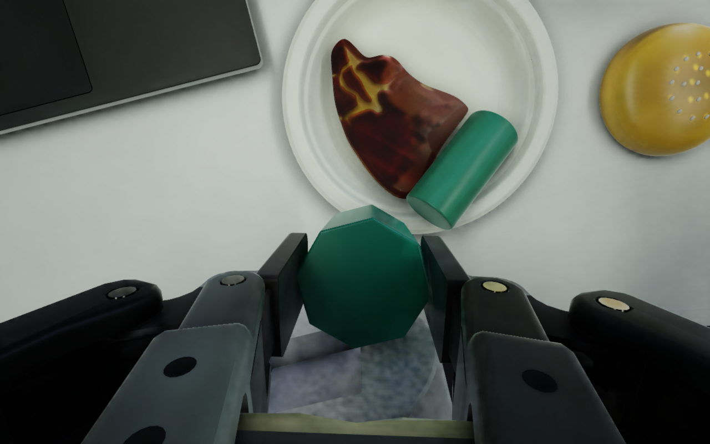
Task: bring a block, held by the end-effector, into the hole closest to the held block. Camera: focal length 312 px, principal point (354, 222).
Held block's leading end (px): (377, 314)
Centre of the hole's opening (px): (303, 363)
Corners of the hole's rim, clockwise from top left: (265, 344), (360, 321), (361, 392), (219, 426)
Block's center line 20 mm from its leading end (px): (363, 262)
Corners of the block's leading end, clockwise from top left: (354, 298), (397, 288), (409, 337), (349, 350)
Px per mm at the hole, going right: 3.0
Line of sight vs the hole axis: 62.3 degrees
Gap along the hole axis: 0.6 cm
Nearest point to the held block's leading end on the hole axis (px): (298, 347)
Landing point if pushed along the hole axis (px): (381, 329)
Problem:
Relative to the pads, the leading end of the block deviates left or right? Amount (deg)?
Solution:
Right, 15.6 degrees
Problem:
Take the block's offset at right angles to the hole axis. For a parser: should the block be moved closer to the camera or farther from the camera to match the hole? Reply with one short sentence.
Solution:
It should be moved closer to the camera.
